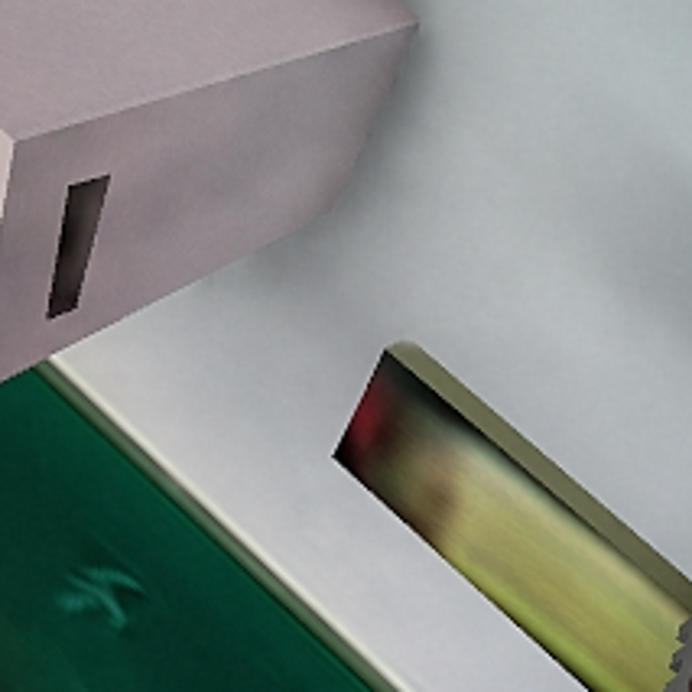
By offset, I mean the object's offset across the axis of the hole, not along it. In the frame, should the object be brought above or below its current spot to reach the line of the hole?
Below
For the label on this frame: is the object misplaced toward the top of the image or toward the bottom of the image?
Top
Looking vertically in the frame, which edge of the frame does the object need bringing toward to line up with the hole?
The bottom edge
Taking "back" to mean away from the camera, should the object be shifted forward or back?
forward
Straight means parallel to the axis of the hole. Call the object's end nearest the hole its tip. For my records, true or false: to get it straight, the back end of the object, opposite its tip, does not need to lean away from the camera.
False
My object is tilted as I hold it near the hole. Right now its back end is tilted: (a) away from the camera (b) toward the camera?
b
